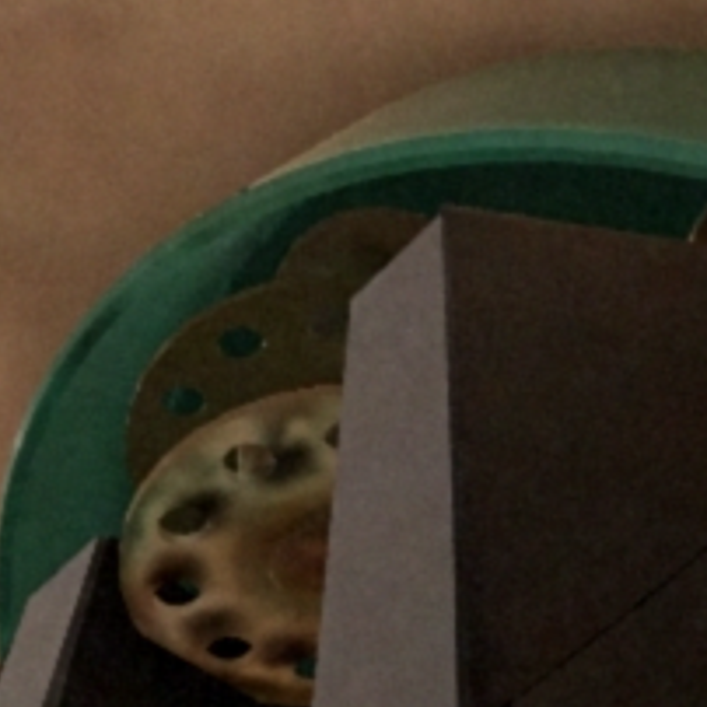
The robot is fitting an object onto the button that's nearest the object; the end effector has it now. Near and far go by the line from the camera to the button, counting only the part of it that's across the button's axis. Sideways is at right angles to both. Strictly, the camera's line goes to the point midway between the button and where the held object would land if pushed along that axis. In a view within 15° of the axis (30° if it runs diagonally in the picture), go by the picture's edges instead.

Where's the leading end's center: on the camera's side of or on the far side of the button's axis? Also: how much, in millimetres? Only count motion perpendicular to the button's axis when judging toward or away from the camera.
Camera's side, 2.6 mm

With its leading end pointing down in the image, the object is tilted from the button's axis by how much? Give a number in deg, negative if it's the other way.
-29

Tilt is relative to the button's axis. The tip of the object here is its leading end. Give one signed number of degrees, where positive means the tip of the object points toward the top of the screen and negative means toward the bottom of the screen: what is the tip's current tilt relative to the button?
29

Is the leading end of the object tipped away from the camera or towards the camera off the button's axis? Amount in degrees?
Away, 14°

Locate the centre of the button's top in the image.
[387, 349]

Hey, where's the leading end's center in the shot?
[315, 433]

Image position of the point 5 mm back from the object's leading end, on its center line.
[322, 492]

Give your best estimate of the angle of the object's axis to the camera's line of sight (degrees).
38°

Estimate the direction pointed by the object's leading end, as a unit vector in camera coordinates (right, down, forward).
[-0.03, -0.44, 0.90]

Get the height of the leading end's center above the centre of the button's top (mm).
14.5 mm

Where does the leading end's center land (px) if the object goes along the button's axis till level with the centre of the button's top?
[419, 331]

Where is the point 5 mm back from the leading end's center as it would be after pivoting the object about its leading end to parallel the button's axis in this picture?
[271, 475]

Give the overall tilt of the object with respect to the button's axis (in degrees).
32°
